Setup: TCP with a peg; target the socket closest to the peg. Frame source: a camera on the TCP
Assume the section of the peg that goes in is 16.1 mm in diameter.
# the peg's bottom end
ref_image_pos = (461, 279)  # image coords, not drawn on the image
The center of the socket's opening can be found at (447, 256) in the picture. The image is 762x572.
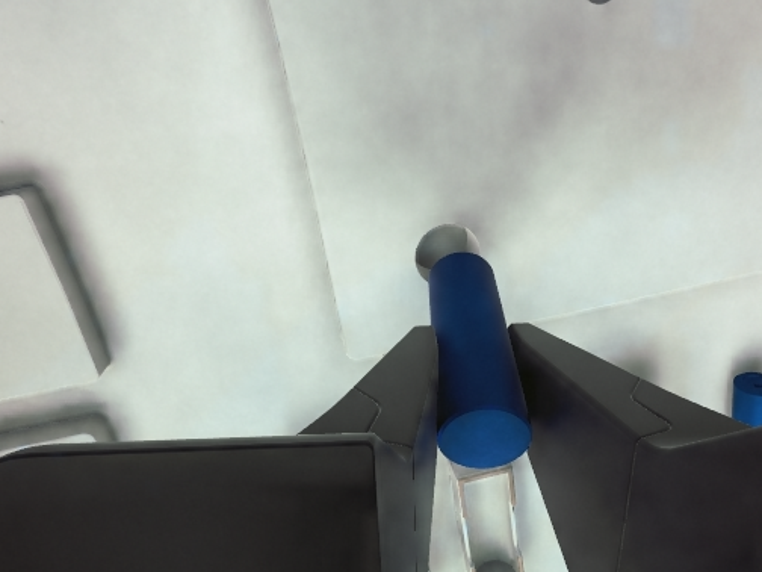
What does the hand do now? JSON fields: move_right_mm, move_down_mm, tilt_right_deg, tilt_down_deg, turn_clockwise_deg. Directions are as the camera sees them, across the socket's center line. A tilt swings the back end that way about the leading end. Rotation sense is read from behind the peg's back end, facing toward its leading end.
{"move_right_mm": -0.6, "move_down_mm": -1.7, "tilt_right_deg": 8, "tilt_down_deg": -12, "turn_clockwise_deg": 0}
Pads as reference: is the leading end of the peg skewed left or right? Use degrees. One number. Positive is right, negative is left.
+1
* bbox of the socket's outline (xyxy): [415, 224, 479, 286]
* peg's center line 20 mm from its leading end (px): (469, 330)
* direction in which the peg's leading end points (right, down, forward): [-0.02, -0.54, 0.84]
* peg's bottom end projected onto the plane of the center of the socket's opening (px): (449, 262)
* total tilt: 15°
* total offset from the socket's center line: 2 mm
